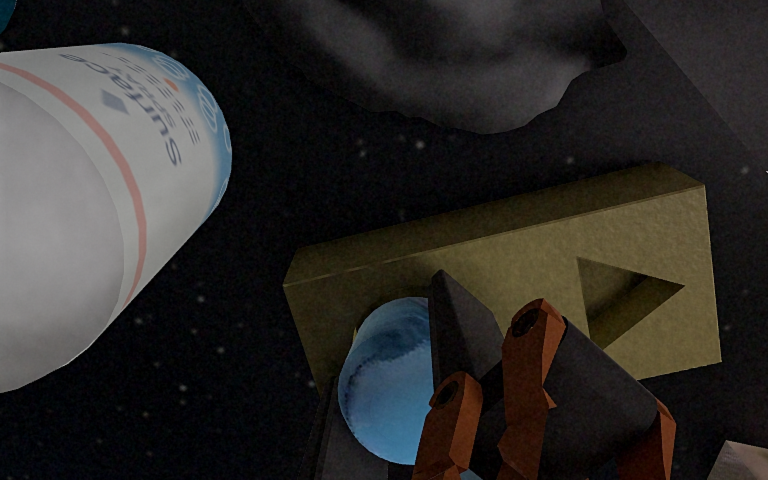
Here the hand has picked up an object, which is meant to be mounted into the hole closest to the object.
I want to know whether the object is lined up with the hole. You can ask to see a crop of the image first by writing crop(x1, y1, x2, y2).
crop(300, 240, 540, 480)
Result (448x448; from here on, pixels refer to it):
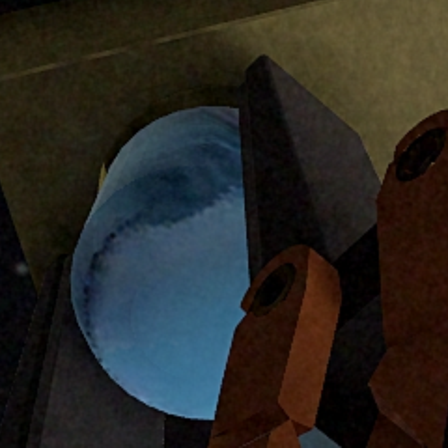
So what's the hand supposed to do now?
Swing the object's rear end 6.7 degrees to the right and 5.9 degrees away from the viewer, pivoting on its leading end. Then guide it straight in.
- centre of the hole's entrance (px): (219,197)
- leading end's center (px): (217,219)
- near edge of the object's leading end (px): (209,105)
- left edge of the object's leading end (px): (100,223)
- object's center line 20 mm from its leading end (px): (206,277)
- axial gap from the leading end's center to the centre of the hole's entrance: 7.6 mm
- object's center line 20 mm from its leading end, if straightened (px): (223,289)
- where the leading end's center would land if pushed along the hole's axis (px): (215,197)
